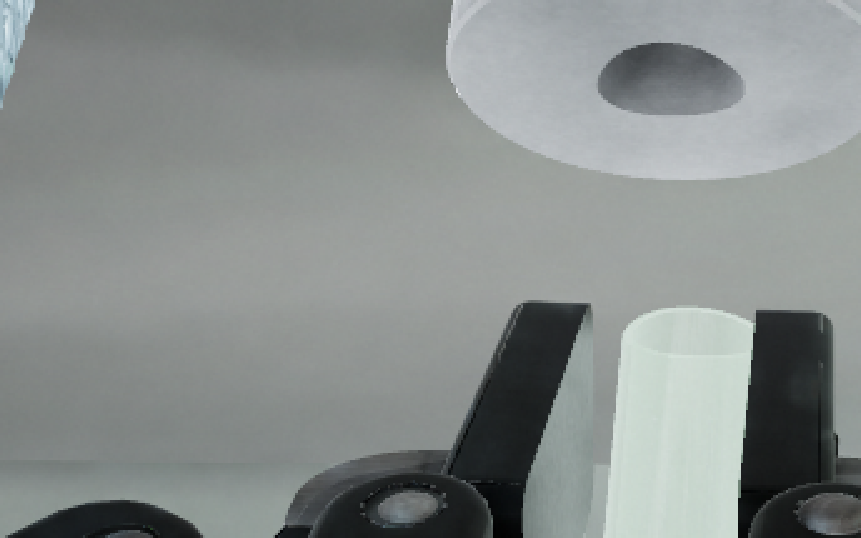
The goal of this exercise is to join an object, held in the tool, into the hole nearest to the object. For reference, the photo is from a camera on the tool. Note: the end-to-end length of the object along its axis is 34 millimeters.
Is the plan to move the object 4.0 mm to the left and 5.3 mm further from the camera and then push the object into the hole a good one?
Not yet. That move goes the wrong way. Shift the object 4.0 mm to the left and 5.3 mm nearer to the camera. Then push it straight in.
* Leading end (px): [696, 335]
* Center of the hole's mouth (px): [669, 82]
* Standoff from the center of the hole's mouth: 26.1 mm
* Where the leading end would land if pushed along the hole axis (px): [705, 107]
